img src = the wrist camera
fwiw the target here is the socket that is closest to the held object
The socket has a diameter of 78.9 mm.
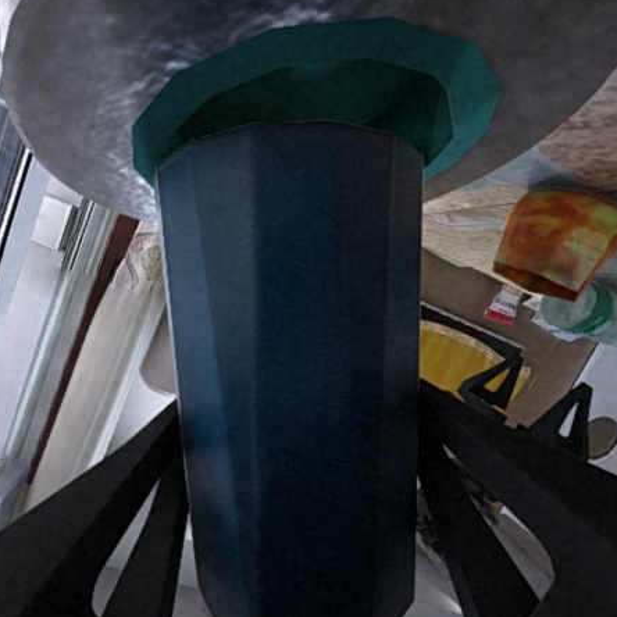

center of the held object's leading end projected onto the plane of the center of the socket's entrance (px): (286, 176)
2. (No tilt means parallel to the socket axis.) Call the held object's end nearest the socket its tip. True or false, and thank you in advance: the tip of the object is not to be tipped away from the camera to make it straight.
False
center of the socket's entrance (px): (308, 165)
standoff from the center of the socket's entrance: 3.8 mm
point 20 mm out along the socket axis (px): (316, 232)
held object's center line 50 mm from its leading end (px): (294, 350)
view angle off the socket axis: 64.5°
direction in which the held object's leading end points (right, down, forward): [-0.04, -1.00, 0.03]
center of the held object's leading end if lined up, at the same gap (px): (310, 178)
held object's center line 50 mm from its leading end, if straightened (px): (306, 350)
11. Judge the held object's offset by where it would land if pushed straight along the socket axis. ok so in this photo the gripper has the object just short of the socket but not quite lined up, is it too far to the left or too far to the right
too far to the left
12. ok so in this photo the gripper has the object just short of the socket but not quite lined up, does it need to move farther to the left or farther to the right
farther to the right
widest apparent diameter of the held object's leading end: 271 px
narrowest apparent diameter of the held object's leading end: 104 px
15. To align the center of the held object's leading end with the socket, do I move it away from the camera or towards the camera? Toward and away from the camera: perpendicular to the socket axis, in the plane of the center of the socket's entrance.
towards
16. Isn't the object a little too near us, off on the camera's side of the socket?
No
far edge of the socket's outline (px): (310, 211)
